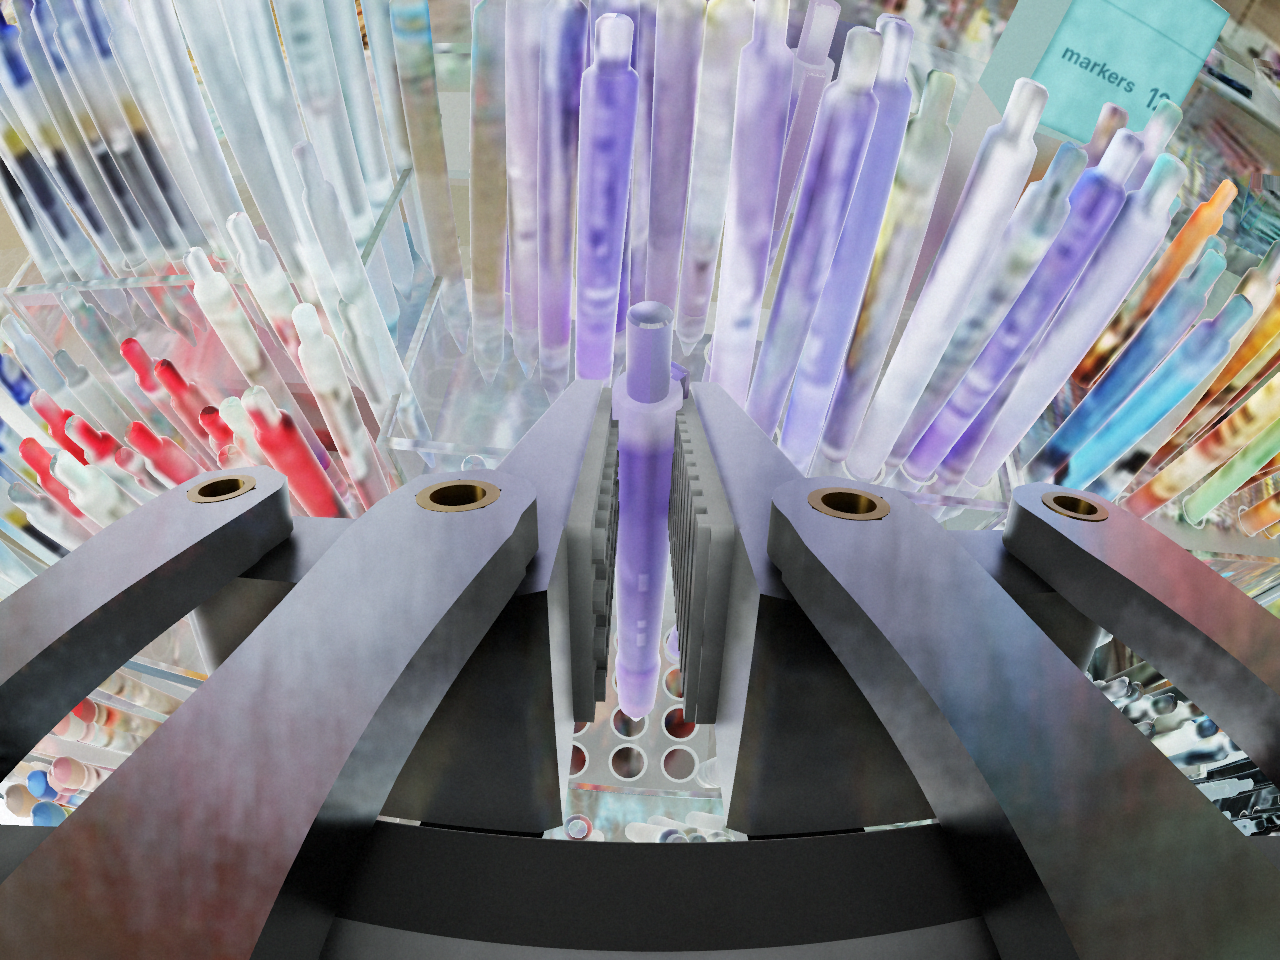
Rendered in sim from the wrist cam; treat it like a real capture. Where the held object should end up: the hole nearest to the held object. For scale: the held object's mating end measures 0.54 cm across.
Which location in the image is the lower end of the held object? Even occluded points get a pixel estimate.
(635, 719)
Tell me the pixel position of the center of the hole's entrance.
(629, 721)
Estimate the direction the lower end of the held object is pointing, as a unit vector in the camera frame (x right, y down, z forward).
[-0.02, 0.65, 0.76]
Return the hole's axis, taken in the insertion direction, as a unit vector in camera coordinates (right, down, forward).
[-0.08, 0.46, 0.88]
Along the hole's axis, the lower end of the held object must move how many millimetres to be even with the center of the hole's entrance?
Can't tell exactly when looking along the axis: roughly 27 to 52 mm. A side view would help.
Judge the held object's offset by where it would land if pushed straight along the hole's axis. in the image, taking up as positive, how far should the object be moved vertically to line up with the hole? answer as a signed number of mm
+3 mm
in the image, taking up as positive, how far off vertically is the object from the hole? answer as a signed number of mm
-3 mm
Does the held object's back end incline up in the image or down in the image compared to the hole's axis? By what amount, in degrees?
Up, 12.5°
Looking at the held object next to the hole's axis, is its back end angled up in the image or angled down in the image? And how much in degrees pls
Up, 12.5°
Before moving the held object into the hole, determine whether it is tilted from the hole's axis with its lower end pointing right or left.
Right
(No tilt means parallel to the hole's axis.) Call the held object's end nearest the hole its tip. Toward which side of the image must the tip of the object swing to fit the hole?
Left
